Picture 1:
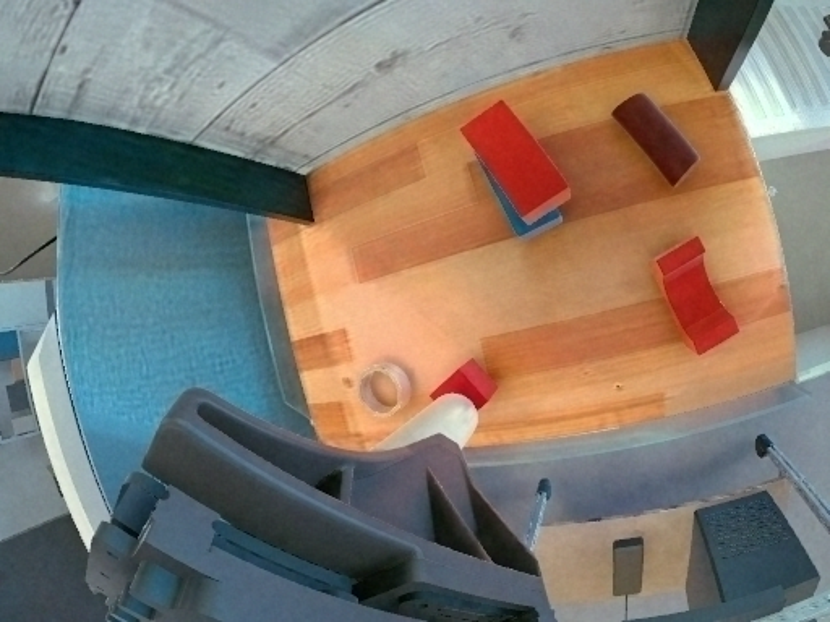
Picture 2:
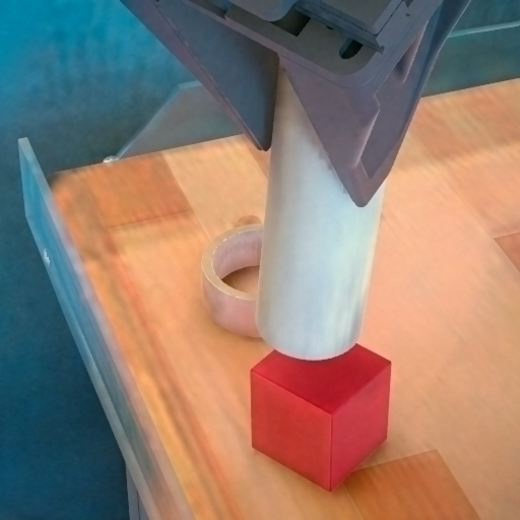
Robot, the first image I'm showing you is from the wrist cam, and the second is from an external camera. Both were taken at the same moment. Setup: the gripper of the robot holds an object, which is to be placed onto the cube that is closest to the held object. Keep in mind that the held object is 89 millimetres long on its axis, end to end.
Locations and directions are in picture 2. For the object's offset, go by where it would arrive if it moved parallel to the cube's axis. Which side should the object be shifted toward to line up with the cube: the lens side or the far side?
the far side

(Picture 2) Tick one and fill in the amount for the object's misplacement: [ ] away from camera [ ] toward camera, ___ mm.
Toward camera, 4.9 mm

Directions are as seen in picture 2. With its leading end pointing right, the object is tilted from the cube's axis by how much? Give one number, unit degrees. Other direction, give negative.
-4.3

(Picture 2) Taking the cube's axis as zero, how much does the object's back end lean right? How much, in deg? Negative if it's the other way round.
+4.3

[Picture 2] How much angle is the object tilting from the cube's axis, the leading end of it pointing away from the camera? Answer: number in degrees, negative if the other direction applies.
+2.8

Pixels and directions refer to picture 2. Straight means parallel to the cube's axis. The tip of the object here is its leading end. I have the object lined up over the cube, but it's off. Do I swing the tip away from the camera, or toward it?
Toward the camera.

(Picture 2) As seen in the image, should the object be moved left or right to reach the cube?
Right

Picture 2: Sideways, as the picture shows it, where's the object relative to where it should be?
Too far left

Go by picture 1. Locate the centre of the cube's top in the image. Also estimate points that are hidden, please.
(457, 398)

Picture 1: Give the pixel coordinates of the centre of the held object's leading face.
(454, 416)

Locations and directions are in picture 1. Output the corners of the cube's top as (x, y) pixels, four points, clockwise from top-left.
(428, 395), (458, 367), (489, 401), (457, 428)

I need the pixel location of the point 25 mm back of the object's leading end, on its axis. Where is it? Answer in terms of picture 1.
(440, 430)

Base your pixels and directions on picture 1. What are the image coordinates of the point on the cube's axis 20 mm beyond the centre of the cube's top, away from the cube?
(446, 409)

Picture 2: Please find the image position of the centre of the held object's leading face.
(308, 323)

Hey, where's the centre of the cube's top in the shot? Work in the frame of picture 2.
(321, 364)

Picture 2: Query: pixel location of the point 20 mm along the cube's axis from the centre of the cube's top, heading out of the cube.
(322, 309)

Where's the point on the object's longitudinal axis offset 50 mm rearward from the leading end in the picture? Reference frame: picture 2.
(327, 177)

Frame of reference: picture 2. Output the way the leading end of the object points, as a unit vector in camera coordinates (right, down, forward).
[-0.07, 0.75, 0.66]

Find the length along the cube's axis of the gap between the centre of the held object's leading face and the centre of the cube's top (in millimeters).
19.2 mm

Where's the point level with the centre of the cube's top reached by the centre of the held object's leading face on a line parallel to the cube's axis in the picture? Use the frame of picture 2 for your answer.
(307, 376)

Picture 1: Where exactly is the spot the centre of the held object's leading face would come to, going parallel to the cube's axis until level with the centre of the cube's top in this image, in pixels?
(464, 406)
